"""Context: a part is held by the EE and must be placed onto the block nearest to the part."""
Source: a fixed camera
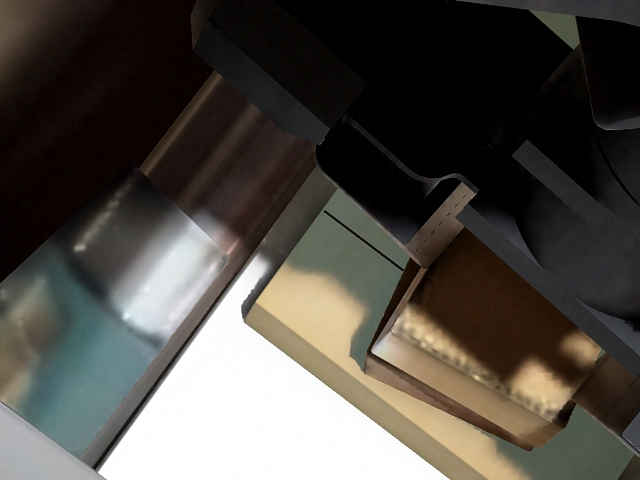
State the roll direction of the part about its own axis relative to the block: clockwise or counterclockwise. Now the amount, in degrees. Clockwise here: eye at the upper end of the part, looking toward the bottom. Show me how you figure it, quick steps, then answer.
Across its bottom, its midline runs from (415, 270) to (580, 371)
Matched to the block, that would run from (410, 279) to (584, 363)
So it's rolled about 6° clockwise
Answer: Clockwise, 6°
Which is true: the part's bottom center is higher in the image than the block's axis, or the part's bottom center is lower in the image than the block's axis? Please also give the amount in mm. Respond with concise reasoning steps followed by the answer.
Bottom at (497, 321), block at (490, 308)
Gap along the axis ≈ 3.9 mm
Pushed straight on, it lands at (494, 324)
Its miss has a component of 15.8 px down in the image
Scale that way ≈ 4.03 px/mm
Offset = 15.8 / 4.03 = 3.9 mm
Answer: Lower, 3.9 mm
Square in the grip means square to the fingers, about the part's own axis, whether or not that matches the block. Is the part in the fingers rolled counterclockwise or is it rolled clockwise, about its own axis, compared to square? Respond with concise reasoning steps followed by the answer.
Across its bottom, its midline runs from (415, 270) to (580, 371)
Square in the fingers, that would run from (424, 257) to (570, 385)
So it's rolled about 10° counterclockwise
Answer: Counterclockwise
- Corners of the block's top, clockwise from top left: (442, 184), (612, 266), (539, 436), (365, 353)
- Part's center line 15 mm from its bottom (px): (512, 306)
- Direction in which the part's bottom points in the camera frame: [-0.17, 0.27, 0.95]
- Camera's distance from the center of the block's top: 60.1 cm
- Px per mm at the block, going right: 4.0
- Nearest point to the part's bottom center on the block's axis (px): (494, 305)
